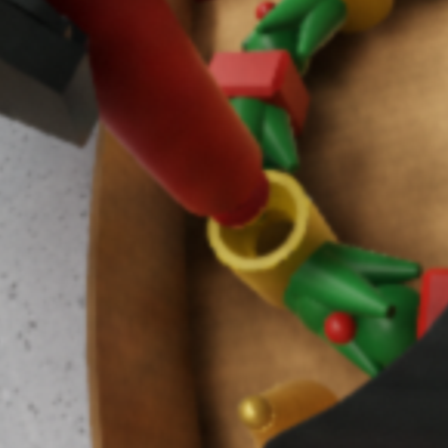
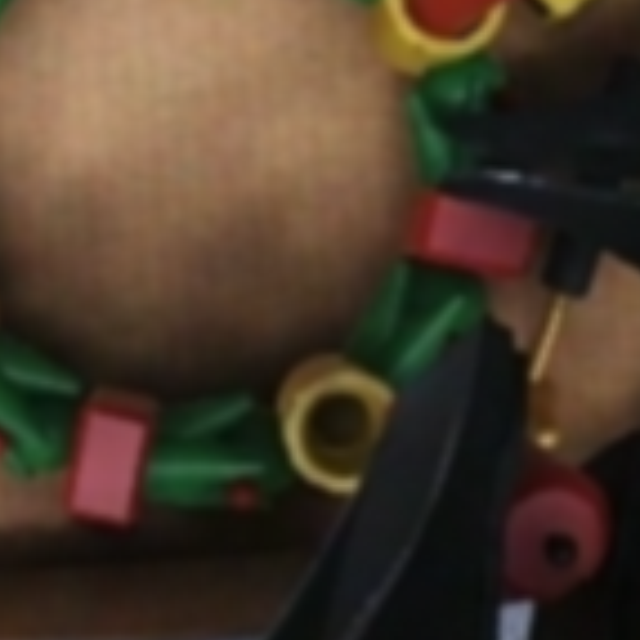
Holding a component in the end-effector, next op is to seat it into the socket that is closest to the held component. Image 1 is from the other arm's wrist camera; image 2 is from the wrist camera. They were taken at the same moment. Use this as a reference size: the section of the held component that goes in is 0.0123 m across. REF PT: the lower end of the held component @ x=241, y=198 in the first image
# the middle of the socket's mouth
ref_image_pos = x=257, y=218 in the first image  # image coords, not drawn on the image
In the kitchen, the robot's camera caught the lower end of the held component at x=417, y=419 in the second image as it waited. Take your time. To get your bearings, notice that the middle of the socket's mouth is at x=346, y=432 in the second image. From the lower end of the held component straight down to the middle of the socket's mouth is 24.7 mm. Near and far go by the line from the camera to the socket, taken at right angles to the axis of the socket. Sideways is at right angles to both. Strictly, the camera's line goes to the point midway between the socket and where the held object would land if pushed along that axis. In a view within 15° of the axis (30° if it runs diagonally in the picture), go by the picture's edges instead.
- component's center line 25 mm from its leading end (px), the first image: x=175, y=120
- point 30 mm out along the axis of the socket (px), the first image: x=197, y=144
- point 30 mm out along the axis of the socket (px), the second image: x=368, y=467
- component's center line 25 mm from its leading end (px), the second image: x=452, y=451
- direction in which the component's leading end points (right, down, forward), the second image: [-0.14, 0.04, 0.99]
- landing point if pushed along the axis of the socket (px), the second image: x=393, y=396
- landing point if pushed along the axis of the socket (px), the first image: x=287, y=253
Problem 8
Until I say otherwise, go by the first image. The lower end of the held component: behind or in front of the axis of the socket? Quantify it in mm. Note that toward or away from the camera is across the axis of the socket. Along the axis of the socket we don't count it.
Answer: 11.4 mm in front
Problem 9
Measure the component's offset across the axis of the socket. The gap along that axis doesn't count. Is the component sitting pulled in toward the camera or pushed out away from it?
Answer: Pulled in toward the camera, 11.4 mm.
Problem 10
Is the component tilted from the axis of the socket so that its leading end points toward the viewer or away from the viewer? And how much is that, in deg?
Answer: 1° away
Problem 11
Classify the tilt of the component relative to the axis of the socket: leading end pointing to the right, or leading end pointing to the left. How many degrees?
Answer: 1° right
